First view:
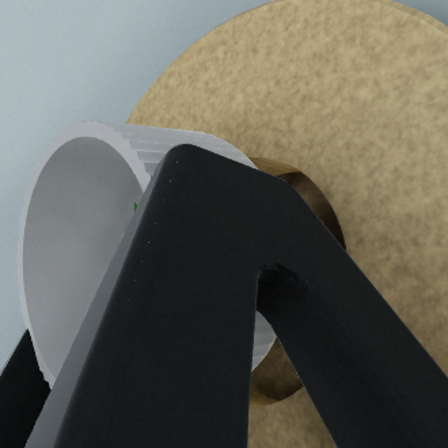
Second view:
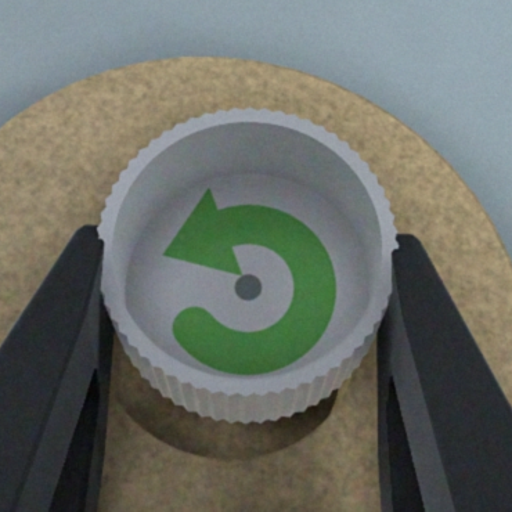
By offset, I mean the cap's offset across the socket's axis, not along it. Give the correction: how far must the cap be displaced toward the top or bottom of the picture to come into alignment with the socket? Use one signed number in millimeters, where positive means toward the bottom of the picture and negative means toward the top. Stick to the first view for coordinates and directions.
+2 mm

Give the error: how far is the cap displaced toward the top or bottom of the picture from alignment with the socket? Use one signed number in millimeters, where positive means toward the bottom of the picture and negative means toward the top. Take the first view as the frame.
-2 mm

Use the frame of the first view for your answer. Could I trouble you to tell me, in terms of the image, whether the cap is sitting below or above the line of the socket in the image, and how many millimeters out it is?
Above, 2 mm

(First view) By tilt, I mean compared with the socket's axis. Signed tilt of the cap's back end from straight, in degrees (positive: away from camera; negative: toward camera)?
+3.3°

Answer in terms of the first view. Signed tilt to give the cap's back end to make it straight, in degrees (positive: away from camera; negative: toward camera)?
-3.3°

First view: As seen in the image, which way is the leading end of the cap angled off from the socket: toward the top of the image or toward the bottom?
top

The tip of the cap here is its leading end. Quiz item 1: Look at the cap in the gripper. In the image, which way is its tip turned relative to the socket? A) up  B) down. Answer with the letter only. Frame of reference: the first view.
A
